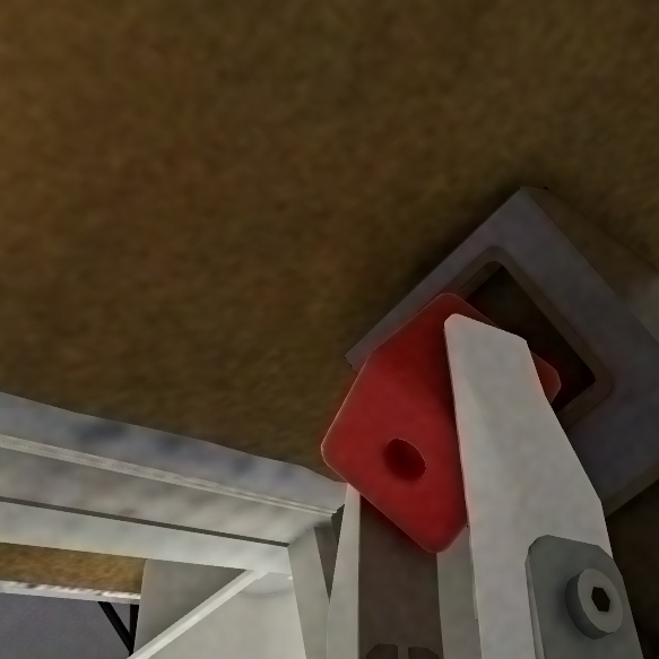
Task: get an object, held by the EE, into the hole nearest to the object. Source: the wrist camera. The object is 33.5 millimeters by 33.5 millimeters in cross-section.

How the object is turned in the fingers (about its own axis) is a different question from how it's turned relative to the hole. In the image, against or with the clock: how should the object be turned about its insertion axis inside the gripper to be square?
with the clock
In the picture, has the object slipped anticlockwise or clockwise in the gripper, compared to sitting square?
anticlockwise
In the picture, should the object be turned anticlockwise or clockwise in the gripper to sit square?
clockwise
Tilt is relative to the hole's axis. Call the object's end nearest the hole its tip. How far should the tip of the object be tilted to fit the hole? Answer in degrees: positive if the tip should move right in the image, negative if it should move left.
-5°
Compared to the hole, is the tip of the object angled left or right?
Right.
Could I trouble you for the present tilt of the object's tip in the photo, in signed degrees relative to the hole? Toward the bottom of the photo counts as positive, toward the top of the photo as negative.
-17°
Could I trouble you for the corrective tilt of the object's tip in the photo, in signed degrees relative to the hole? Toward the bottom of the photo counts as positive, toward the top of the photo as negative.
+17°
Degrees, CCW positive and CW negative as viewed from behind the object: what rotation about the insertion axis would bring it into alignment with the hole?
-12°
